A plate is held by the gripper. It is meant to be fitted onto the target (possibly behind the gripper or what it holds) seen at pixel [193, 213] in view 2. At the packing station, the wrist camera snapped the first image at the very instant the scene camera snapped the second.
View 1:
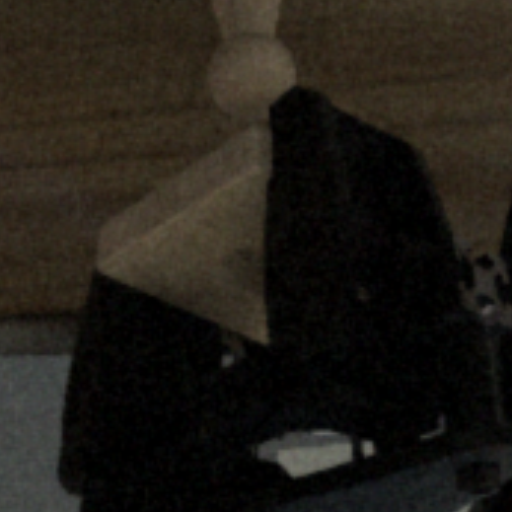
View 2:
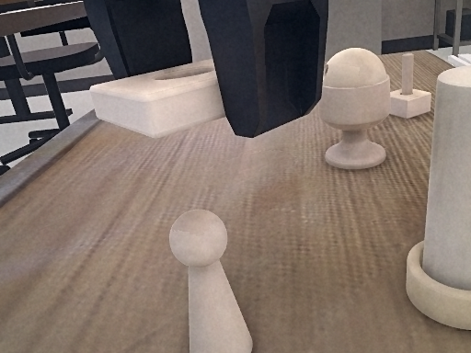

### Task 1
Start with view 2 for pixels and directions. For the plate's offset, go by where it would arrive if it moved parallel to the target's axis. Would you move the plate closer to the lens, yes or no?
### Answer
No

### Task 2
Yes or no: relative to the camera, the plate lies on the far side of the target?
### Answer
No

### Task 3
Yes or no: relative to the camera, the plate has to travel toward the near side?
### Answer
No

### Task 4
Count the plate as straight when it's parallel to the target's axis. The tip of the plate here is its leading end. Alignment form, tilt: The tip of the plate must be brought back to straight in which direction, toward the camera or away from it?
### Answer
The tip must be brought back 4° away from the camera.

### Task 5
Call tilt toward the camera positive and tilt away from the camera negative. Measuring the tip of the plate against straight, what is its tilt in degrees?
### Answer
+4°

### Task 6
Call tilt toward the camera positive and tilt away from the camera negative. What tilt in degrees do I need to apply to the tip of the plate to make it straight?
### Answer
-4°

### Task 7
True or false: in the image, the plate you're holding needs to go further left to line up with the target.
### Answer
True

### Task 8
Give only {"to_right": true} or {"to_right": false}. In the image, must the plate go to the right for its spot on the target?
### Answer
{"to_right": false}

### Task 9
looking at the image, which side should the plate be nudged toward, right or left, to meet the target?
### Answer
left
